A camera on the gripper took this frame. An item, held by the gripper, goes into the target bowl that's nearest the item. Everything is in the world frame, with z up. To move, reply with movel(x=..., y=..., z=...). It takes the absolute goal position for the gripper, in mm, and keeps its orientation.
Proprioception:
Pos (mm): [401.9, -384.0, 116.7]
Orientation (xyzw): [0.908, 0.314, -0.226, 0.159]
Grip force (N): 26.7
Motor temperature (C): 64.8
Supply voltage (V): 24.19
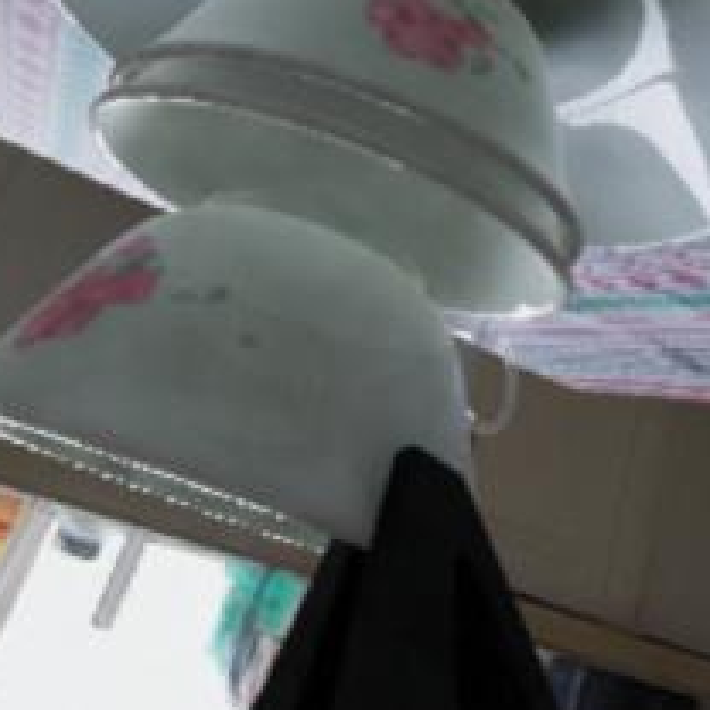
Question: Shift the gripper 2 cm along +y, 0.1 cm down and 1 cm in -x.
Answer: movel(x=391.9, y=-364.0, z=115.7)
